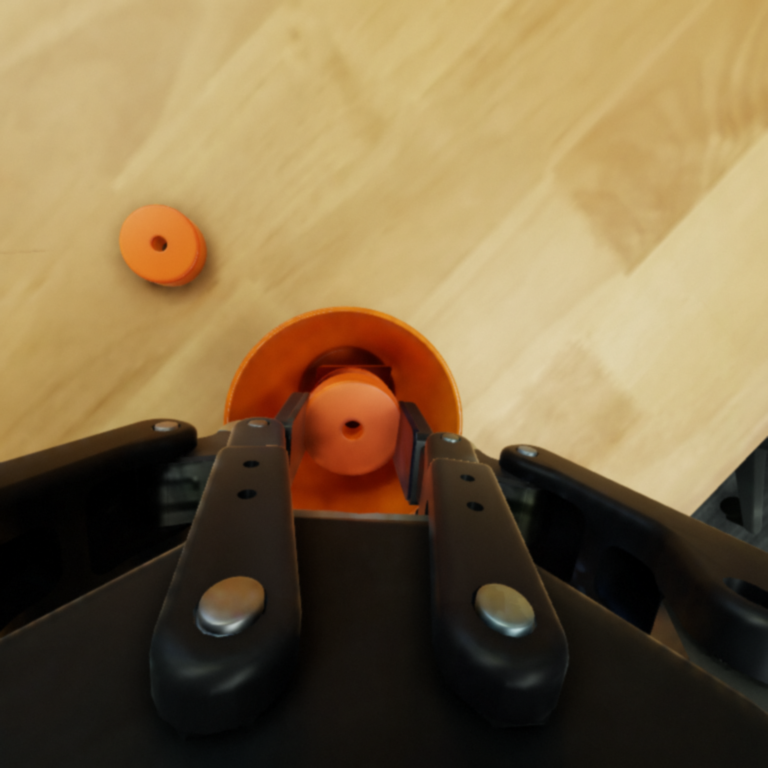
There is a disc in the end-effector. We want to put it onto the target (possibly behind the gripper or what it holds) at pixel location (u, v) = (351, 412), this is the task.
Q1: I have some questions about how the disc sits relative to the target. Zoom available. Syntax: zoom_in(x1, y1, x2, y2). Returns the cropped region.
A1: zoom_in(280, 320, 470, 510)
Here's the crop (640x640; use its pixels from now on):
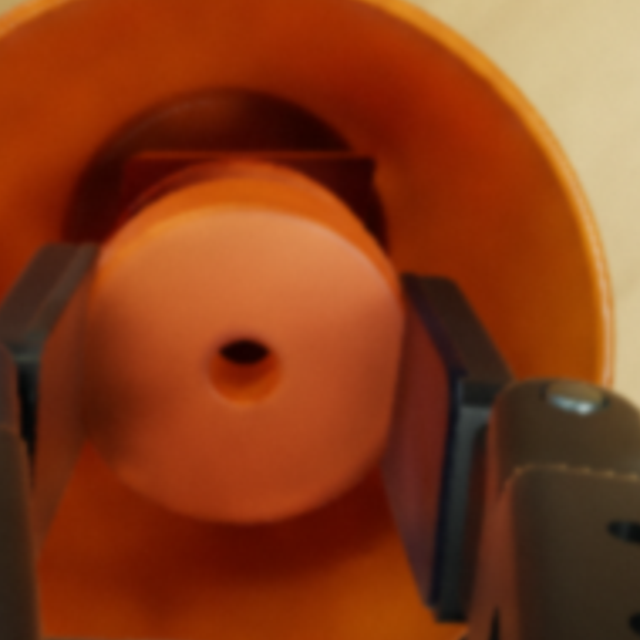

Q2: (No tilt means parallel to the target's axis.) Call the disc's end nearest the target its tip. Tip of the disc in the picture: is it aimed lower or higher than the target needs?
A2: higher

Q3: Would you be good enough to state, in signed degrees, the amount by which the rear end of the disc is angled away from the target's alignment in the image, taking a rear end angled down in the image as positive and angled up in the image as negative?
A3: +11°

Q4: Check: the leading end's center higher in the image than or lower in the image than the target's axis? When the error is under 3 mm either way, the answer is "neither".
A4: neither
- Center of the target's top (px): (240, 311)
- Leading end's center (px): (244, 334)
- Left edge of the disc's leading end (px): (78, 336)
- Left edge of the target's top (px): (87, 314)
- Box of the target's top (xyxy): [88, 163, 388, 456]
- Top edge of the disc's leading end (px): (243, 176)
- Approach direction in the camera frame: [-0.11, -0.11, 0.99]
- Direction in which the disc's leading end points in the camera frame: [-0.09, -0.30, 0.95]

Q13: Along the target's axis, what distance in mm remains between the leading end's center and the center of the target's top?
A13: Can't tell exactly when looking along the axis: probably 5 to 20 mm. A look from the side would help.
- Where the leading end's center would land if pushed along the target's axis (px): (243, 312)
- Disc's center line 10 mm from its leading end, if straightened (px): (246, 354)
